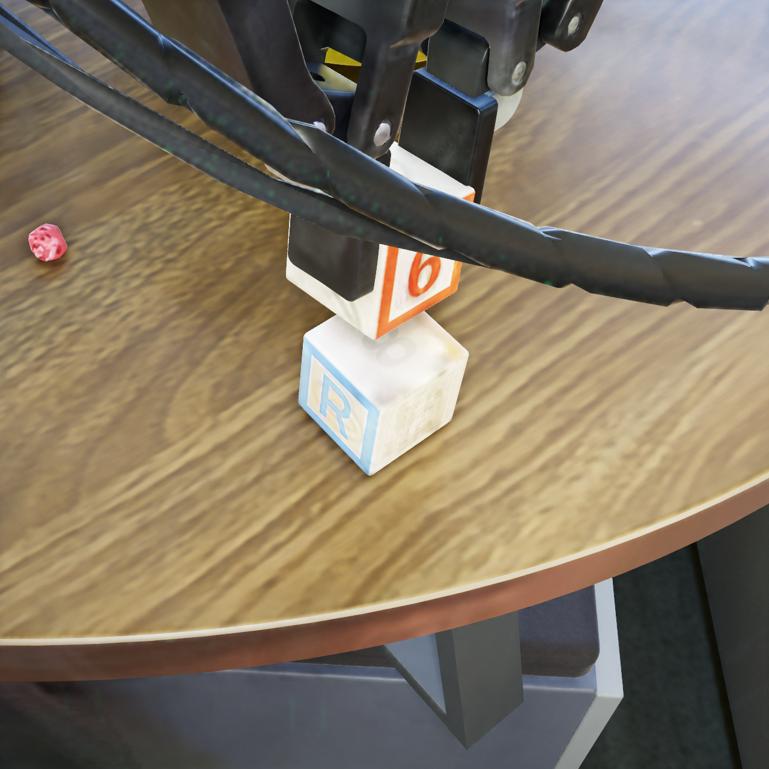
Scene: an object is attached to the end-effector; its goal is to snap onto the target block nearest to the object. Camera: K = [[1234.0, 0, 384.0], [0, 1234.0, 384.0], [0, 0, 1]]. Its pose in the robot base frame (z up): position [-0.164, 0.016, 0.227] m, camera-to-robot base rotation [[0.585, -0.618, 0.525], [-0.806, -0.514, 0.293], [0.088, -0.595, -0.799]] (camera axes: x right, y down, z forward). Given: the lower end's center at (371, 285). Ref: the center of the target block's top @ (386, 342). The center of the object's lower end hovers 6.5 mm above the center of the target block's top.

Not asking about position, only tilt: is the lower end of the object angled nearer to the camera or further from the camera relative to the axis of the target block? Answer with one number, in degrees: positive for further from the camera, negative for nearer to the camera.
-11
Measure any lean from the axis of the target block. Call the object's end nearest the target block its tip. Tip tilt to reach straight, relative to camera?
11° away from the camera.
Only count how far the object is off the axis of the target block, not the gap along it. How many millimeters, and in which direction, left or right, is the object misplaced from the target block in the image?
5 mm, left
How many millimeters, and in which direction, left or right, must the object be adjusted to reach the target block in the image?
5 mm, right
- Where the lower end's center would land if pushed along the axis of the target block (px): (369, 303)
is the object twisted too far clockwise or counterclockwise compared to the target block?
counterclockwise
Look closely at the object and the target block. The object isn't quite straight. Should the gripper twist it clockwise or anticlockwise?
clockwise
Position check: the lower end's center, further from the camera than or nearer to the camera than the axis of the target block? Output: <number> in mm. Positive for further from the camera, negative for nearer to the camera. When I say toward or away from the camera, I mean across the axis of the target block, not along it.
11
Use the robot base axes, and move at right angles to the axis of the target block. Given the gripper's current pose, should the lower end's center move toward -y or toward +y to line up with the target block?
-y
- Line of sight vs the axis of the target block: 39 deg
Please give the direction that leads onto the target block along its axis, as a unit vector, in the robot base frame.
[0.00, 0.00, -1.00]
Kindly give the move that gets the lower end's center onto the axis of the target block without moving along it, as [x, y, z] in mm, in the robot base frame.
[-7.1, -10.4, 0.0]
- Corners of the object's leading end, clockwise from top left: (282, 278), (369, 233), (460, 293), (373, 343)
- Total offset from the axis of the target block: 13 mm
